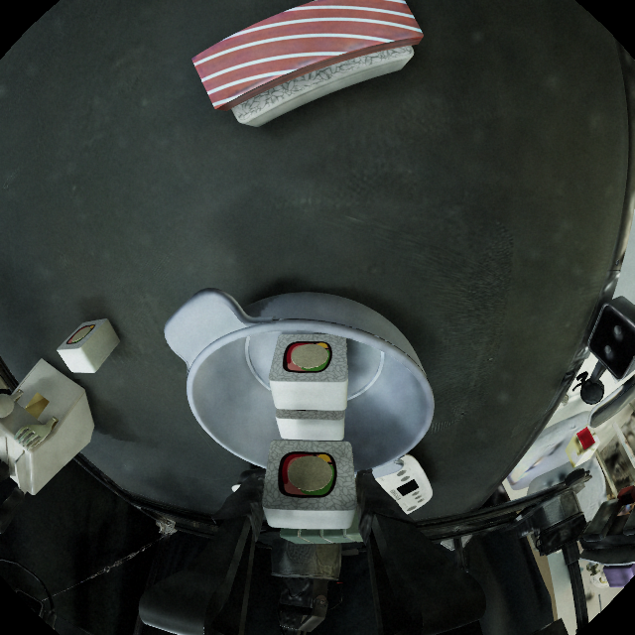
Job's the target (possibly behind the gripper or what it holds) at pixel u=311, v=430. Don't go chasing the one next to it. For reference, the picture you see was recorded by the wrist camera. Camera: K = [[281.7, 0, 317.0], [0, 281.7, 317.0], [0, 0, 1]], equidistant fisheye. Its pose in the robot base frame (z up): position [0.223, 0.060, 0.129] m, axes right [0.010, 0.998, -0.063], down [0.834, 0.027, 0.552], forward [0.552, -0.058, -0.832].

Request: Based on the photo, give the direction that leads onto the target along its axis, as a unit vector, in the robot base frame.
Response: [0.00, 0.00, -1.00]
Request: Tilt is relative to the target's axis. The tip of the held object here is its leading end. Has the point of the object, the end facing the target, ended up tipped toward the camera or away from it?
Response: Away from it
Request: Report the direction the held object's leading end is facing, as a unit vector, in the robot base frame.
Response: [0.14, -0.06, -0.99]
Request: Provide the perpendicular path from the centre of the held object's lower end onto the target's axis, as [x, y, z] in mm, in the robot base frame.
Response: [15.8, -0.5, 0.0]
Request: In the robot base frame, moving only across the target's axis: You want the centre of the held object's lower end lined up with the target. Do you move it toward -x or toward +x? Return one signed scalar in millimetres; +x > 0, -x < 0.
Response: 16
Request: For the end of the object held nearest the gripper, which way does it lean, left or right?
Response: right
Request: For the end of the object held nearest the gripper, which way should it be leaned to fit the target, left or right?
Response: left
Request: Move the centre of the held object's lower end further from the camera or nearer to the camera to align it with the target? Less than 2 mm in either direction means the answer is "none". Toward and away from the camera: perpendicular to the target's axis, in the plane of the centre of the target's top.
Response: further
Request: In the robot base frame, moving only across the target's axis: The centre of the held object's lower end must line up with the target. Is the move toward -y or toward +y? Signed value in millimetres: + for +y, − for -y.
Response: 0
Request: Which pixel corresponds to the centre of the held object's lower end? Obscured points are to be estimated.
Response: (310, 417)
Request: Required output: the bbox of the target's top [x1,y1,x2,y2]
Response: [276, 418, 343, 440]
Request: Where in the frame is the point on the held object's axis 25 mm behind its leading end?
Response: (309, 456)
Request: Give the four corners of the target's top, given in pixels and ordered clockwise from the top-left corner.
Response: (276, 418), (343, 419), (343, 440), (282, 439)
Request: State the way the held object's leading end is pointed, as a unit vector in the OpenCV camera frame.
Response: [0.00, -0.43, 0.90]
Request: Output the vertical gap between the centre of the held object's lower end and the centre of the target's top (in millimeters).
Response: 2
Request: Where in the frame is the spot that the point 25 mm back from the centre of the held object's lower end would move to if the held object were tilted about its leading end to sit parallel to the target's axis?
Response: (306, 459)
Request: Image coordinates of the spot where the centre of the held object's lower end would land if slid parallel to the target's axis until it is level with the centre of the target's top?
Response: (311, 414)
